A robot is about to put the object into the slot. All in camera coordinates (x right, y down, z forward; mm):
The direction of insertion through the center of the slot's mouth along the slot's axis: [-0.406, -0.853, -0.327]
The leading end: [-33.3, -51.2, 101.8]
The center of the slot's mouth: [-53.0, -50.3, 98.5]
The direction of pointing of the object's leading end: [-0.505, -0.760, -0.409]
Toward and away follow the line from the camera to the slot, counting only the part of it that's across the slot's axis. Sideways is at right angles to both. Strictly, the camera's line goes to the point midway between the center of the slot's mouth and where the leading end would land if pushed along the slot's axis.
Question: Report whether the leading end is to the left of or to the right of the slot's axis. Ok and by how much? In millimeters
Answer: 18 mm right

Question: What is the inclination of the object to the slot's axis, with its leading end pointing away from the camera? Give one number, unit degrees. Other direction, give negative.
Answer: -4

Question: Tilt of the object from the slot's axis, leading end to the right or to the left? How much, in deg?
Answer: 8 degrees left
